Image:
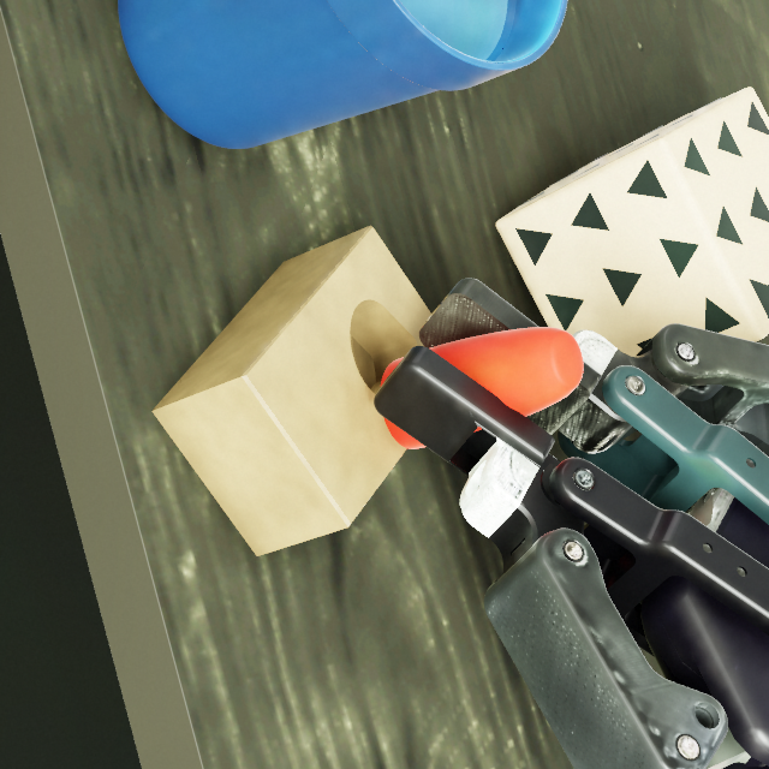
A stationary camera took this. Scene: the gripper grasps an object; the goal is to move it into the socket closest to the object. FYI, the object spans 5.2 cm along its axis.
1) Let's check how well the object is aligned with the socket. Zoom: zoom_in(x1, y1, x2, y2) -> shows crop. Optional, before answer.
zoom_in(360, 240, 700, 580)
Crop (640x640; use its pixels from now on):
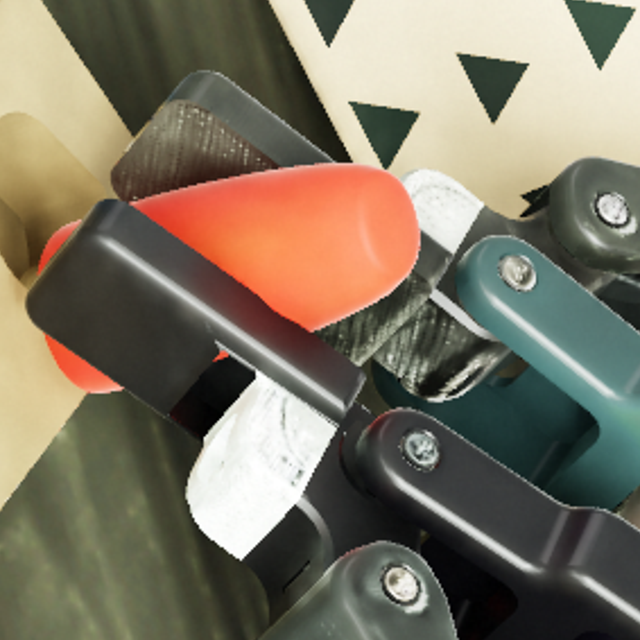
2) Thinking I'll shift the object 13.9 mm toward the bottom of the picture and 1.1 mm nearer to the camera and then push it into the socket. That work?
Not yet. That move goes the wrong way. Tilt the object's rear end 2 degrees toward the top of the picture and 5 degrees further from the camera, pivoting on its leading end. Move the object 13.9 mm toward the top of the picture and 1.1 mm nearer to the camera. Then guide it straight in.
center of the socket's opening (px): (44, 206)
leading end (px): (95, 309)
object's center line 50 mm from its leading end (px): (395, 224)
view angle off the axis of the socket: 50 degrees
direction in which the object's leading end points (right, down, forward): [-0.68, 0.20, 0.71]
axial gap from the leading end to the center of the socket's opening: 1.1 mm
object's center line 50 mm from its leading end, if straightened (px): (411, 197)
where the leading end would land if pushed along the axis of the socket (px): (88, 311)
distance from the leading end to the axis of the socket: 13.9 mm
